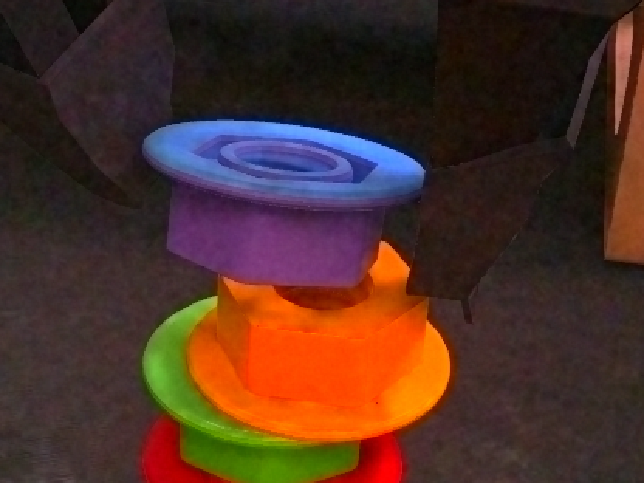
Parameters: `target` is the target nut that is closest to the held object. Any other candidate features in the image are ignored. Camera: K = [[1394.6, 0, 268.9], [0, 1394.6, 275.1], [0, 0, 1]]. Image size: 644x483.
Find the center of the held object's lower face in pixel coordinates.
x=273, y=253

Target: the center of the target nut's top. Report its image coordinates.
x=322, y=280

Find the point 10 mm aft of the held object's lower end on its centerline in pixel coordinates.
x=283, y=175

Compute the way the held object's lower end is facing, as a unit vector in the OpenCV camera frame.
[-0.12, 0.94, 0.32]

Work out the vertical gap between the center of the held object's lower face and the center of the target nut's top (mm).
4 mm

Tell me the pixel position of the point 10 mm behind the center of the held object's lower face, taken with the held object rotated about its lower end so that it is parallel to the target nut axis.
x=276, y=182

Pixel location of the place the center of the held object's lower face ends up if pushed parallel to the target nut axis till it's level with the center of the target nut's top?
x=272, y=283

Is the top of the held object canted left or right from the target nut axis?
Right

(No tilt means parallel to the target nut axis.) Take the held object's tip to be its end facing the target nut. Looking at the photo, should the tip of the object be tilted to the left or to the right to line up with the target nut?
To the right.

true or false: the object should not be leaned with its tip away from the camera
false

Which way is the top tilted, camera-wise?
Away from the camera.

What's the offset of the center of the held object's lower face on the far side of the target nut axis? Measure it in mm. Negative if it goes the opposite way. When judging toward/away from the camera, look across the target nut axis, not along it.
-1

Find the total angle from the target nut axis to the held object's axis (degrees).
14°
